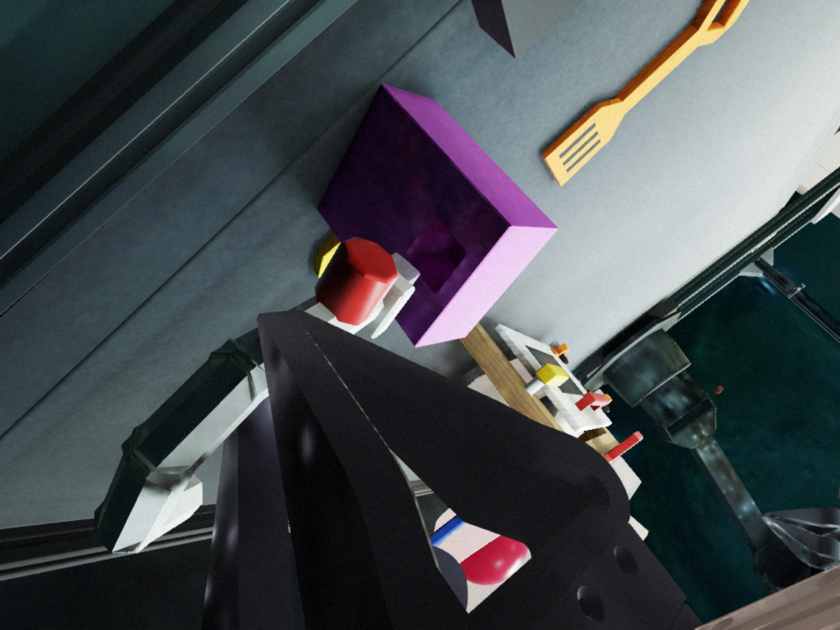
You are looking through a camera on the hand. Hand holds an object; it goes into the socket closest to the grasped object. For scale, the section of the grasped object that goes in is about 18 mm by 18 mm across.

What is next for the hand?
Tilt the object's tail end 14 degrees up in the image and 16 degrees farther from the camera, pivoting on its leading end. Shift the object 5 mm up in the image and 5 mm farther from the camera. Then guide it straight in.
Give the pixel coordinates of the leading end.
(405, 270)
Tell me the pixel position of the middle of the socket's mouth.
(434, 254)
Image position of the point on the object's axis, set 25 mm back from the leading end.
(364, 296)
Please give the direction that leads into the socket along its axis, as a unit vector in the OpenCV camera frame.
[0.67, -0.10, 0.74]
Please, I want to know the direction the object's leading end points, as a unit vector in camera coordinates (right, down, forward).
[0.42, -0.35, 0.84]
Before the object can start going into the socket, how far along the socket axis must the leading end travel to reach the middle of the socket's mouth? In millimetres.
20 mm
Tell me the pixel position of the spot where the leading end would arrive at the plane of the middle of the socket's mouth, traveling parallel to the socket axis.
(446, 268)
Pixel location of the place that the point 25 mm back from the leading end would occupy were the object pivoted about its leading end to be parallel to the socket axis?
(342, 273)
